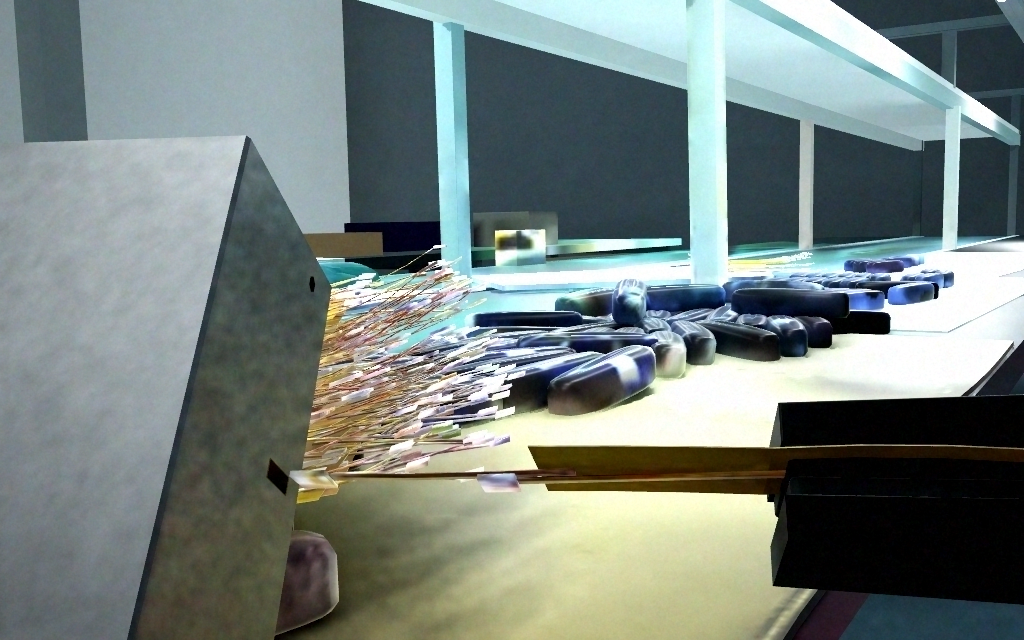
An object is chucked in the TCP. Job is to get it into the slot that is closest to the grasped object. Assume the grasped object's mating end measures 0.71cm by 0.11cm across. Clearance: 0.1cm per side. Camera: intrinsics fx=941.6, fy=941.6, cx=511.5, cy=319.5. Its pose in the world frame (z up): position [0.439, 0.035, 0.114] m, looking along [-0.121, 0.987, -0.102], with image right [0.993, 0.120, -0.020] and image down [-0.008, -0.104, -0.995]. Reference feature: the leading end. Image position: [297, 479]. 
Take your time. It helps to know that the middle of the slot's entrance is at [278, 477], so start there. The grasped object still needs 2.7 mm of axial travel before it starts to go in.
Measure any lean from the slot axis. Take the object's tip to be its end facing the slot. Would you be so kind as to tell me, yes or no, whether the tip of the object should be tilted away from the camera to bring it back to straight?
No

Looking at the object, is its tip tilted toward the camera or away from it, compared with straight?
away

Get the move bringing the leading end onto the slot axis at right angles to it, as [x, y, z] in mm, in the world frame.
[0.0, -1.8, 0.9]

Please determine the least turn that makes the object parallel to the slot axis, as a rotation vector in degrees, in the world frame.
[0, 2, 4]

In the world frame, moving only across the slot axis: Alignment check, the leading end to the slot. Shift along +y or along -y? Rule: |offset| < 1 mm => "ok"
-y

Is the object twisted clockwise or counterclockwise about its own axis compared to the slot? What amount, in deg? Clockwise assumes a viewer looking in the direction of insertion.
1.7° counterclockwise

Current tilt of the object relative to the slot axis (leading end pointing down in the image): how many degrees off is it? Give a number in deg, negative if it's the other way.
1.1

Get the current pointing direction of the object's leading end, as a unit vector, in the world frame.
[-1.00, 0.07, -0.04]

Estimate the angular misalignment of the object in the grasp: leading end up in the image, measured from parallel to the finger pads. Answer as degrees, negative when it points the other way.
-0.8

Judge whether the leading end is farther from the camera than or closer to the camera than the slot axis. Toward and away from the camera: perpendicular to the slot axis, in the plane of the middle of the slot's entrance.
Farther

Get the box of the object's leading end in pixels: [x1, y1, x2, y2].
[288, 470, 305, 488]

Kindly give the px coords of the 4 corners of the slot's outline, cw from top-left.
[270, 459], [288, 477], [285, 494], [267, 477]

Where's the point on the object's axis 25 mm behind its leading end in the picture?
[437, 478]

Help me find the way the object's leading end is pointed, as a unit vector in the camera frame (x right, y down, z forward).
[-0.98, 0.04, 0.19]

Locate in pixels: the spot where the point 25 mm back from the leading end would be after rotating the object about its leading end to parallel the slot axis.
[440, 481]

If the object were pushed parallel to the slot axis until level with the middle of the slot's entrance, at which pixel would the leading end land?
[282, 479]
